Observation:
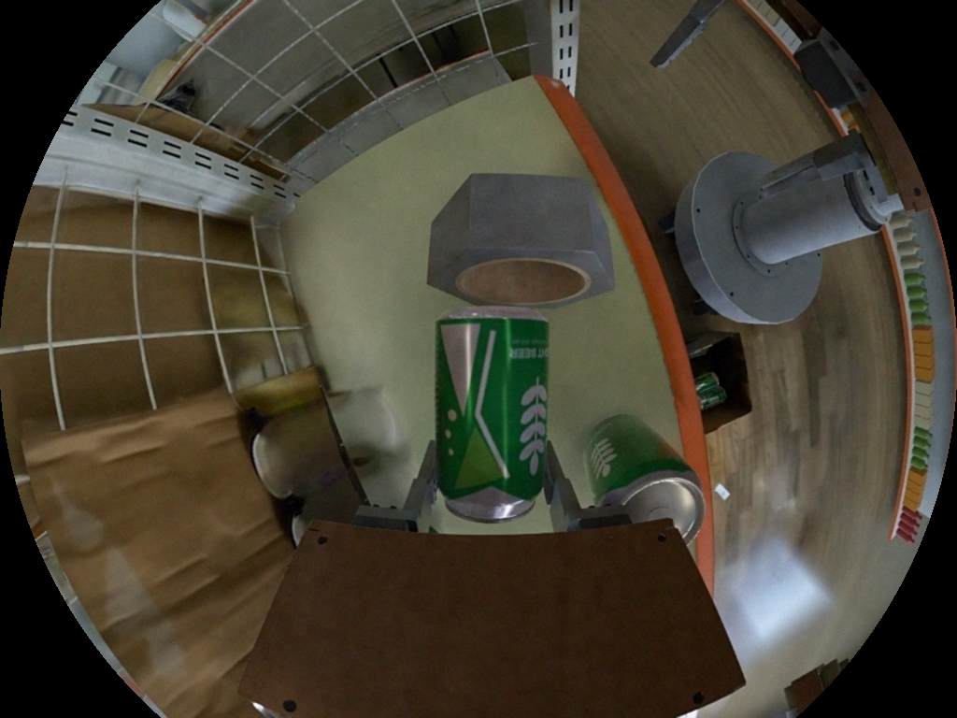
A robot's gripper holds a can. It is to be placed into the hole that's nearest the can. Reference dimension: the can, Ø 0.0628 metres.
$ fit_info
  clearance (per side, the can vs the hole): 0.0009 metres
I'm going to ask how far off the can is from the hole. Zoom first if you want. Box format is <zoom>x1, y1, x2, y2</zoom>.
<zoom>300, 160, 710, 570</zoom>
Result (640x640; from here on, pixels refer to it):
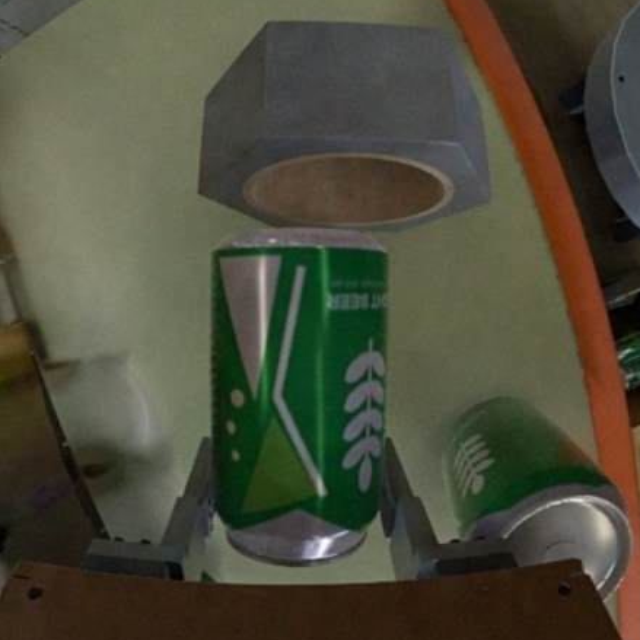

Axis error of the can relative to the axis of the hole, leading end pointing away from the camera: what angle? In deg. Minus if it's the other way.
-10

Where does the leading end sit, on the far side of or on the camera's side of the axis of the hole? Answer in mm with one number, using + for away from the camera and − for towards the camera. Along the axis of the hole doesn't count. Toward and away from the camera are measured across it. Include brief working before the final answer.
Leading end at (299, 235), hole at (348, 196)
Gap along the axis ≈ 11.1 mm
Pushed straight in, it lands at (300, 205)
Its miss has a component of 9.3 px away from the camera
Scale that way ≈ 0.94 px/mm
Offset = 9.3 / 0.94 = 9.9 mm
Answer: 9.9
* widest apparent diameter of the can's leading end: 149 px
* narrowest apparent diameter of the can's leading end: 14 px
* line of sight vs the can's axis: 85°
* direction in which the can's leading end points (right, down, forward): [0.01, -1.00, -0.05]
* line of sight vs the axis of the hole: 70°
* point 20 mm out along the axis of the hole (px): (348, 254)
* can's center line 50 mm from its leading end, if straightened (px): (296, 379)
